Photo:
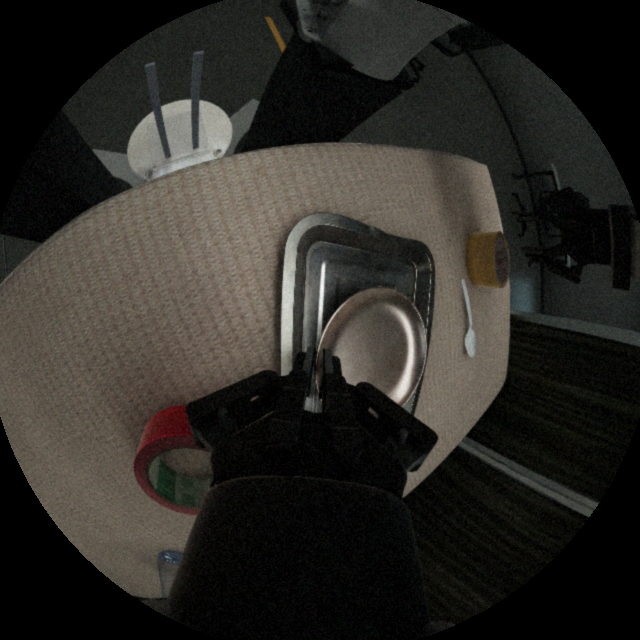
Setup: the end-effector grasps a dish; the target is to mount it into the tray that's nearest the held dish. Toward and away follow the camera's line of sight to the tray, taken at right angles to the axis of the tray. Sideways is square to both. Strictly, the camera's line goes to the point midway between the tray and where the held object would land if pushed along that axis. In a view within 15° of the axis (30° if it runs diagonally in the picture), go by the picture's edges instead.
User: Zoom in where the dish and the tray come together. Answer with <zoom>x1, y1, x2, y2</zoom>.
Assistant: <zoom>110, 180, 480, 550</zoom>
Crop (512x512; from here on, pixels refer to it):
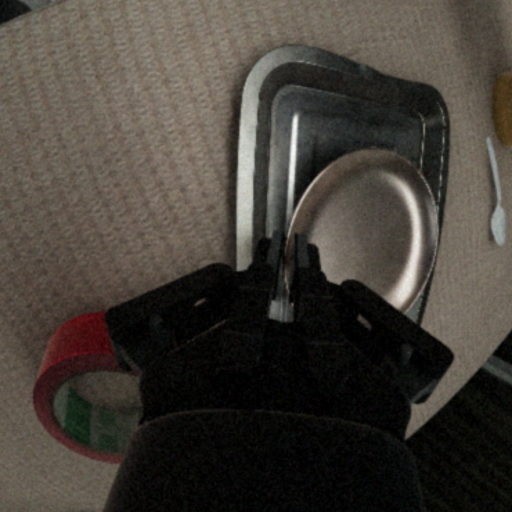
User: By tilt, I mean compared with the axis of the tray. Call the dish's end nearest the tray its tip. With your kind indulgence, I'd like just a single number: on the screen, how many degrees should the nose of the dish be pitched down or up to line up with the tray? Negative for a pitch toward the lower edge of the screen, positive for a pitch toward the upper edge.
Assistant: +4°
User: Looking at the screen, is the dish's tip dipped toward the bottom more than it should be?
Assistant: Yes
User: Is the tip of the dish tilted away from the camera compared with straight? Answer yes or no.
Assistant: yes
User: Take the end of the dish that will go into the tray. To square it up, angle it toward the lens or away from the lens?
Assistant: Toward the lens
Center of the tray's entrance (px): (361, 244)
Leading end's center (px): (364, 247)
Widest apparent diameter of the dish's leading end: 149 px
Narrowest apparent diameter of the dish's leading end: 112 px
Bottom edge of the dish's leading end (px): (335, 316)
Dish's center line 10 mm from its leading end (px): (373, 250)
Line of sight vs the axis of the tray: 43°
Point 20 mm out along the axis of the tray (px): (379, 252)
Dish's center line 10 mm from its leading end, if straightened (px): (373, 251)
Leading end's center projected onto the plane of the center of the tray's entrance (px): (359, 245)
